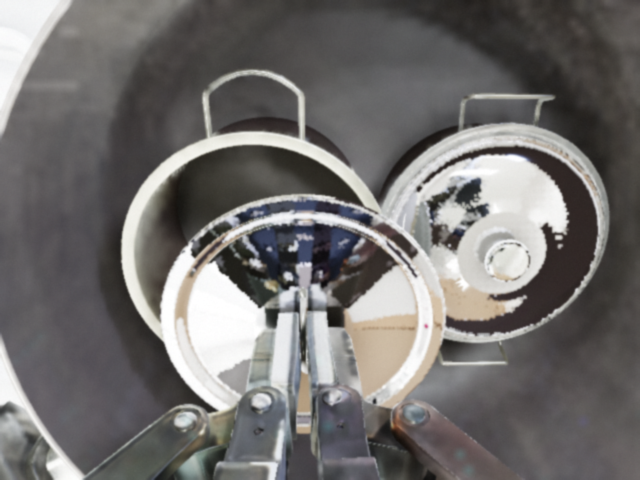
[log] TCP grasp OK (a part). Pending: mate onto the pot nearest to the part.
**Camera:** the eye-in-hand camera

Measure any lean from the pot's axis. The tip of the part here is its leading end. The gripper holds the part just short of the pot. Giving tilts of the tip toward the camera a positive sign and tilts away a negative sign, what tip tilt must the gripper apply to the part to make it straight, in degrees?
-4°
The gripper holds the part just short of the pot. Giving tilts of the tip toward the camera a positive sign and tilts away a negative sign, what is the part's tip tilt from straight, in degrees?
+4°
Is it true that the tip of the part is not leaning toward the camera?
No
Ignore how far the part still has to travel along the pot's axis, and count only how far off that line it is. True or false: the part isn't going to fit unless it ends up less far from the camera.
True
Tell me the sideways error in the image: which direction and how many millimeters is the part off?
Right, 18.8 mm
